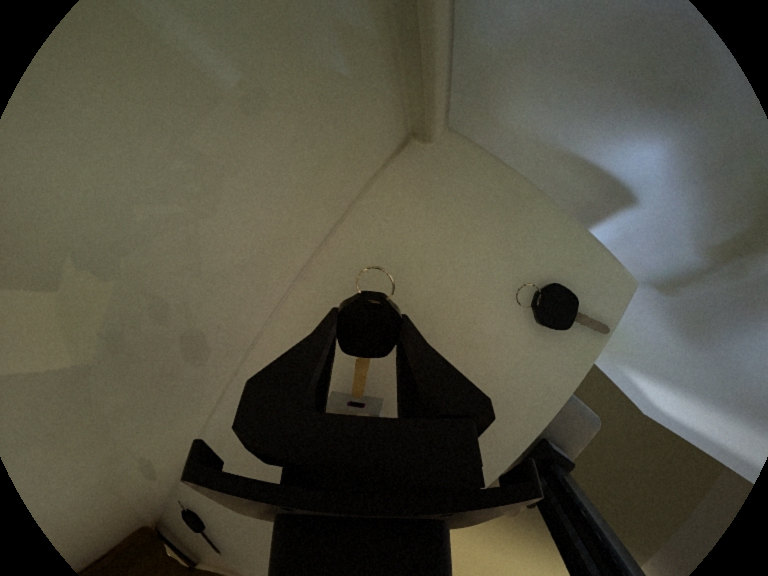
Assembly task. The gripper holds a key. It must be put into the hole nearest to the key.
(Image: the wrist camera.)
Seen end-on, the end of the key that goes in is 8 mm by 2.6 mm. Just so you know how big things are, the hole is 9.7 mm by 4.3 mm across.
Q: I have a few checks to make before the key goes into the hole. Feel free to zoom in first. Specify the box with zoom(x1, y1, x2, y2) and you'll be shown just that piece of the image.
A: zoom(300, 330, 400, 430)
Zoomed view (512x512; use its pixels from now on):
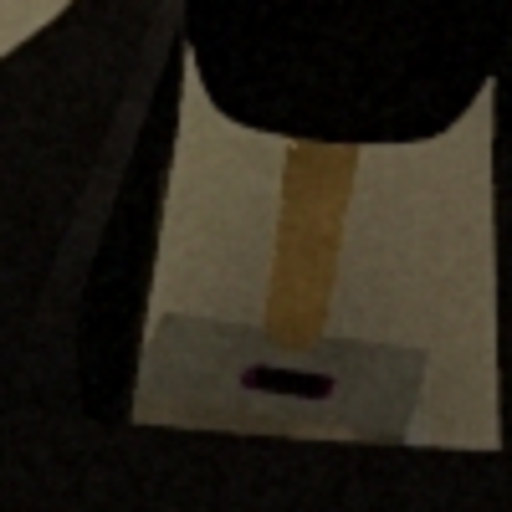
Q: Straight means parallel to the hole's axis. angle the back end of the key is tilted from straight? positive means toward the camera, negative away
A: +12°
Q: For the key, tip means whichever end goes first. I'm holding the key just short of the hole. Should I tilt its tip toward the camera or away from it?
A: Toward the camera.
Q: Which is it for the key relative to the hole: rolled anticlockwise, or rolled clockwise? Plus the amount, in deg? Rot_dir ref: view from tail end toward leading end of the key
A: Can't tell exactly from this view: somewhere between 6° clockwise and 25° anticlockwise. I'd look again from closer, or from another side.
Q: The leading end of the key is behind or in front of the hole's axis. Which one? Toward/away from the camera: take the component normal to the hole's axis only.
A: in front
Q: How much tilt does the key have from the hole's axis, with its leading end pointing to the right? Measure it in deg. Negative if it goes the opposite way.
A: -7
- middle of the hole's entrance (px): [287, 382]
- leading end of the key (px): [290, 347]
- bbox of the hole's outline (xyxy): [249, 368, 326, 396]
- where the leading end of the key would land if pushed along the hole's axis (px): [292, 393]
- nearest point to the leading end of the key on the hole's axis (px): [286, 335]
